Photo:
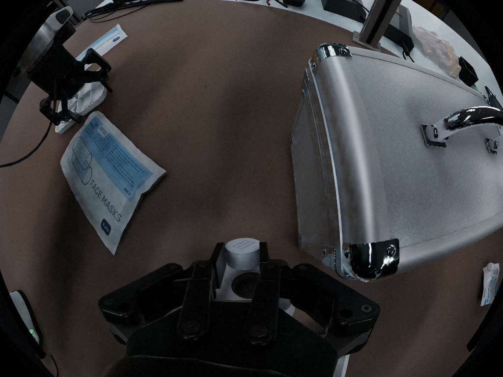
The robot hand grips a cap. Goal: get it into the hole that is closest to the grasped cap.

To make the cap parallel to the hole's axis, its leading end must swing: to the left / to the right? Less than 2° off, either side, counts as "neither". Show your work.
Leading end at (244, 261)
10 mm back along its center line: (243, 250)
If it were straight, that would be at (244, 251)
The difference has a component of 0.0 px to the left
At about 1.22 px/mm, that's 0.0 / 1.22 = 0.0 mm
Its back end leans asin(0.0 / 10) = 0° that way
Answer: neither
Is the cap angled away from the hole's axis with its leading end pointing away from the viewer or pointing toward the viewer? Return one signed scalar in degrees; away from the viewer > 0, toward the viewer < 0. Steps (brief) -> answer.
If it were straight, the cap would be seen about 52° from end-on
It's seen about 62° from end-on
Its back end leans 62 - 52 = 10° away from the viewer, so its leading end points toward the viewer
Answer: -10
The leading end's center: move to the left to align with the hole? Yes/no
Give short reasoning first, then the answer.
Leading end at (244, 261), hole at (250, 284)
Gap along the axis ≈ 29.5 mm
Pushed straight in, it lands at (246, 285)
Its miss has a component of 4.6 px to the left
Scale that way ≈ 1.09 px/mm
Offset = 4.6 / 1.09 = 4.2 mm
Answer: no
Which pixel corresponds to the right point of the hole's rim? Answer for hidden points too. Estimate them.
(268, 283)
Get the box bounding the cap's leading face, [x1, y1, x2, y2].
[227, 253, 262, 270]
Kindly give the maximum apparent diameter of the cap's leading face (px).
35
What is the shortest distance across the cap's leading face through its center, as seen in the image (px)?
17
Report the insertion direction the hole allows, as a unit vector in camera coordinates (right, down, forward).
[0.03, 0.96, 0.29]
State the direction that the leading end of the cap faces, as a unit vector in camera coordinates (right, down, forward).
[0.05, 0.99, 0.13]
